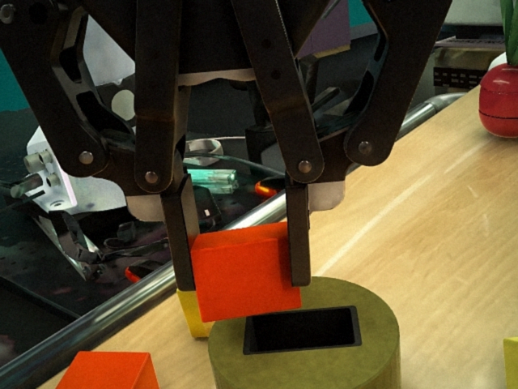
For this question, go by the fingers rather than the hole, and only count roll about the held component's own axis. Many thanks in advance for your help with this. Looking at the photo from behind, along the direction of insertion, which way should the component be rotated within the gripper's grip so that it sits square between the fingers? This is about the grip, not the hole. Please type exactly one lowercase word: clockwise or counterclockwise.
clockwise
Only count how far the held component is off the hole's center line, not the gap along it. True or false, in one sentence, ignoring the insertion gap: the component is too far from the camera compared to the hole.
True, it is too far from the camera.
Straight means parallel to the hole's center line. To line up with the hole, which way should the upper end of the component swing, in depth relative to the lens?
Toward the lens
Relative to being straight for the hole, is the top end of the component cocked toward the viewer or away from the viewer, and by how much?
Away from the viewer, 3°
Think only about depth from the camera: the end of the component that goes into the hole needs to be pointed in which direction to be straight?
Away from the camera
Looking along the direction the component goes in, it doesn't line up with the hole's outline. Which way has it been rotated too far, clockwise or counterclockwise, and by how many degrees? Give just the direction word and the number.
counterclockwise 8
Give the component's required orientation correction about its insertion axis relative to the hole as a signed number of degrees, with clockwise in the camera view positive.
8°
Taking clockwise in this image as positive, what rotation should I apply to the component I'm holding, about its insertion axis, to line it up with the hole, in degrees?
+8°
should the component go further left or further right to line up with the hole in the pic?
further right
